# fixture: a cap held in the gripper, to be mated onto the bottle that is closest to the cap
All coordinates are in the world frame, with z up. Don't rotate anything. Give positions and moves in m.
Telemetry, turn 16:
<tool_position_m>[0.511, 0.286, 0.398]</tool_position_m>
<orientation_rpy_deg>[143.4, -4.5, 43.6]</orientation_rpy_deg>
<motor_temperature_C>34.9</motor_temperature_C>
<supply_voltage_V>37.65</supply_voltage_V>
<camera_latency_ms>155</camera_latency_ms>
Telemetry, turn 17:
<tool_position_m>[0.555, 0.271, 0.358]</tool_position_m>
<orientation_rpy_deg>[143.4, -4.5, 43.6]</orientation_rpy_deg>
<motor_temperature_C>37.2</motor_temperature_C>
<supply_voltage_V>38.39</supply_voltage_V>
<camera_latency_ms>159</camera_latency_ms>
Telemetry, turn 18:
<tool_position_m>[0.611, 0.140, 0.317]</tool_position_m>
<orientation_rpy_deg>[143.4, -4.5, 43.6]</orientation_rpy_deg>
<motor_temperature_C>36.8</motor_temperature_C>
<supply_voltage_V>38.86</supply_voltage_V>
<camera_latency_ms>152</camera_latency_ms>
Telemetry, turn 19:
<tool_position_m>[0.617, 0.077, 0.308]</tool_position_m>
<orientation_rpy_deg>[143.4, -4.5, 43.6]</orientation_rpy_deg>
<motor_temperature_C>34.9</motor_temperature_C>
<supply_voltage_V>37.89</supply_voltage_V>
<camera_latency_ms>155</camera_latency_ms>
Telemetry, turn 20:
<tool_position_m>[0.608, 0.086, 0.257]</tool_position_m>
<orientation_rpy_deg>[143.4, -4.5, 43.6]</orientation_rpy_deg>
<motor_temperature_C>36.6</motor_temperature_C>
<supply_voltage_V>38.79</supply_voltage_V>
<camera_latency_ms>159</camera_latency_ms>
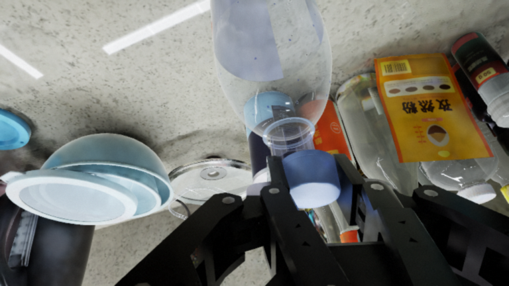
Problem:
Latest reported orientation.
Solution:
[143.4, -4.5, 43.6]
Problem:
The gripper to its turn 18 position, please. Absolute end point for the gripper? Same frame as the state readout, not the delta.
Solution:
[0.611, 0.140, 0.317]
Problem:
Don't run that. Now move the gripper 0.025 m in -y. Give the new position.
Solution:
[0.608, 0.061, 0.257]
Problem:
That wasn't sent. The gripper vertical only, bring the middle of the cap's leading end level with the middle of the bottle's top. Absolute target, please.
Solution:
[0.608, 0.086, 0.252]
